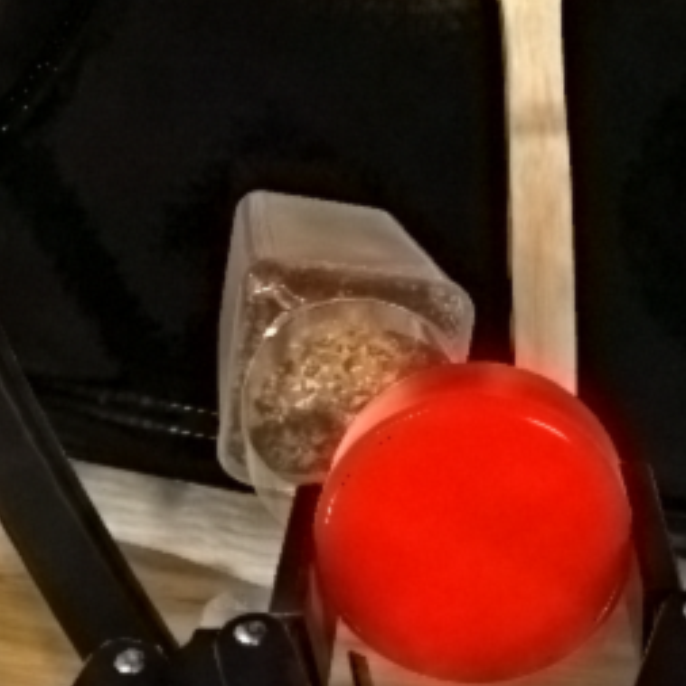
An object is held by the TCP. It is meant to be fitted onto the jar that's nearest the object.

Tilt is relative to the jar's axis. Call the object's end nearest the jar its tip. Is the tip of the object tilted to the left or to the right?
The tip is tilted to the right.
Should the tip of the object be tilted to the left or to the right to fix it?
The tip should be tilted to the left.
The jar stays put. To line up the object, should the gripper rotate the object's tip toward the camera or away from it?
Rotate the tip 10° toward the camera.
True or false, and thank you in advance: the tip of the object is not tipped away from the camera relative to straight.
False
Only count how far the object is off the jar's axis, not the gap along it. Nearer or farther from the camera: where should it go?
nearer
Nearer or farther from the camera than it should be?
farther
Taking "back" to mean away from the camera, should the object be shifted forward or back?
forward
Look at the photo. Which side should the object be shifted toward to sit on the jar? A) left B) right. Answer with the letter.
A
